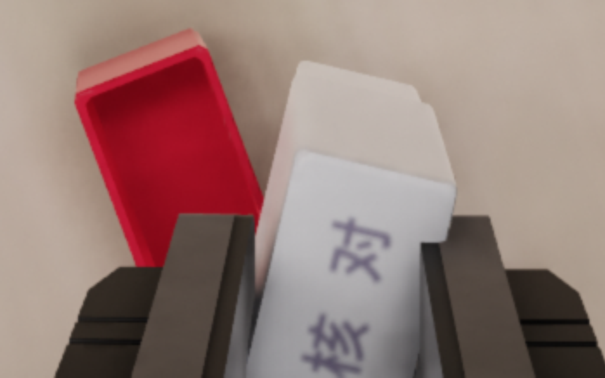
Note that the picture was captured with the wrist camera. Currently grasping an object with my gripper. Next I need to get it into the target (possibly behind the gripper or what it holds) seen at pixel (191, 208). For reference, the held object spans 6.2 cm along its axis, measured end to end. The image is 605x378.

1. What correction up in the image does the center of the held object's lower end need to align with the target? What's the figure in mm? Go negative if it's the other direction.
-0.2
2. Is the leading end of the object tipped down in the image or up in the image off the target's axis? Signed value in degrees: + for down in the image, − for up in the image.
0
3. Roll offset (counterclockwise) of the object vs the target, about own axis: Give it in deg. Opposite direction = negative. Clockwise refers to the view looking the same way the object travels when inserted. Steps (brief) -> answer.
Across its leading end, its midline runs from [266, 196] to [385, 224]
Matched to the target, that would run from [269, 231] to [383, 188]
So it's rolled about 34° clockwise
Answer: -34
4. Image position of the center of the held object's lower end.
[326, 210]
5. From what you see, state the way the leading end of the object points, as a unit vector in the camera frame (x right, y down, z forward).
[-0.01, 0.03, 1.00]
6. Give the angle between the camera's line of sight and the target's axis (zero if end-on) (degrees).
12°
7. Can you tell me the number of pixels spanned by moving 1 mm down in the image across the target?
8.1
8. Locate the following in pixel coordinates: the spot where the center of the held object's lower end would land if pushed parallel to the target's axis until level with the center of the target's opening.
[321, 203]
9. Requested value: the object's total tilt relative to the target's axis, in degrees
7°
